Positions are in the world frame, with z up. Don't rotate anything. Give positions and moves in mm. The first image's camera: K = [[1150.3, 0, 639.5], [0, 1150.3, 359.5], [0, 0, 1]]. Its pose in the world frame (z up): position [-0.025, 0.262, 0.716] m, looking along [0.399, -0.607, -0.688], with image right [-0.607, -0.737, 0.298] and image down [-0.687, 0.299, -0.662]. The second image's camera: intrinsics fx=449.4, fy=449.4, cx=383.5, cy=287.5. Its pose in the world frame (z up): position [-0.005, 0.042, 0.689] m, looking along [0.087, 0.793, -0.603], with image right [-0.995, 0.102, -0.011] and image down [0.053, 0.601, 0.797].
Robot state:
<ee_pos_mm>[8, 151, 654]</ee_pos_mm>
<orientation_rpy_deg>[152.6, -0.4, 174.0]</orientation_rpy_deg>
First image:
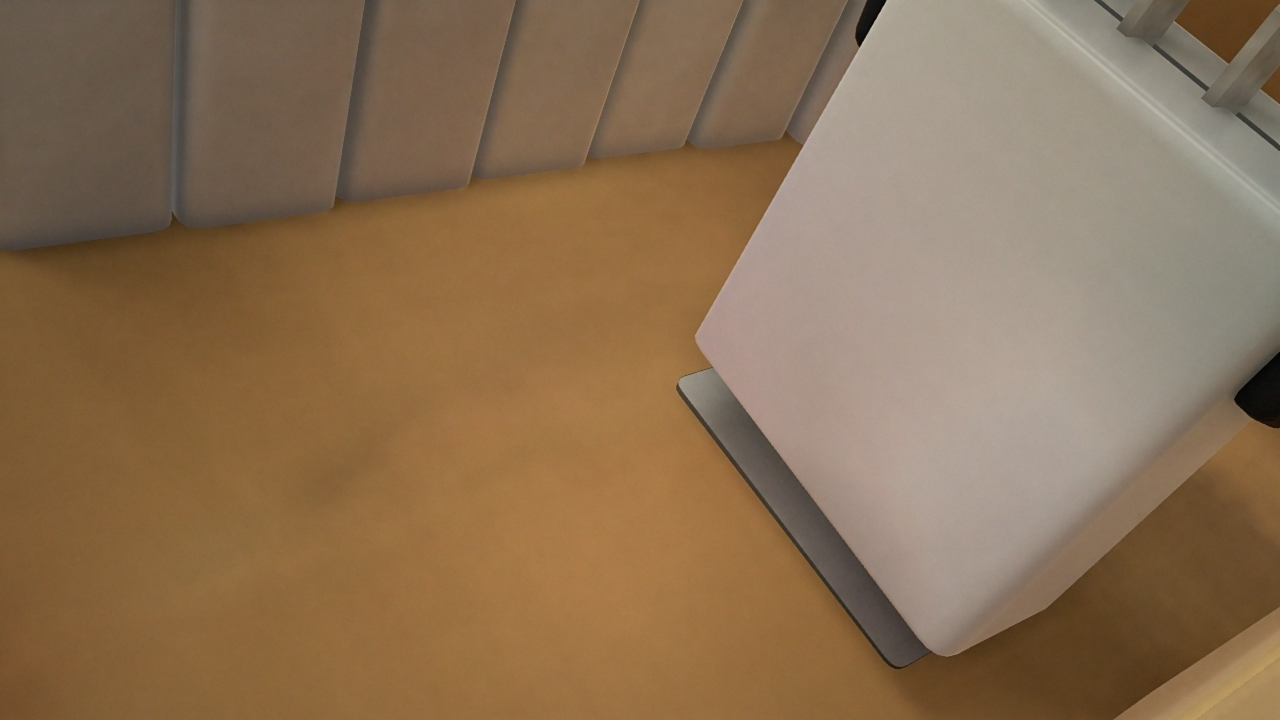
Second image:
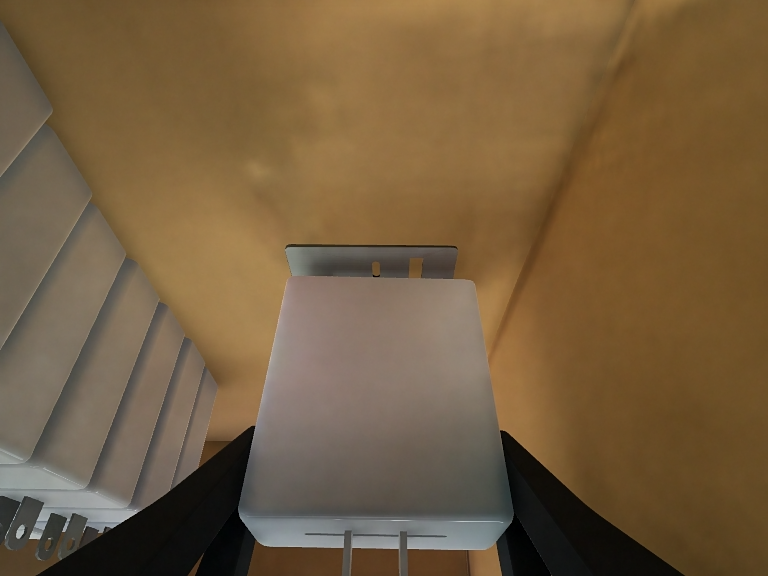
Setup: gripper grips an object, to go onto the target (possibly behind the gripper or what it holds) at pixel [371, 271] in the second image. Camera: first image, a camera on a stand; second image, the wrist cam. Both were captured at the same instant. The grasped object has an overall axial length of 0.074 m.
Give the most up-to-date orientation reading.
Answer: [152.6, -0.4, 174.0]
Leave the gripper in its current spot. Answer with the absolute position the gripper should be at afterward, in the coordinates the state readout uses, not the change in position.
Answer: [8, 151, 654]
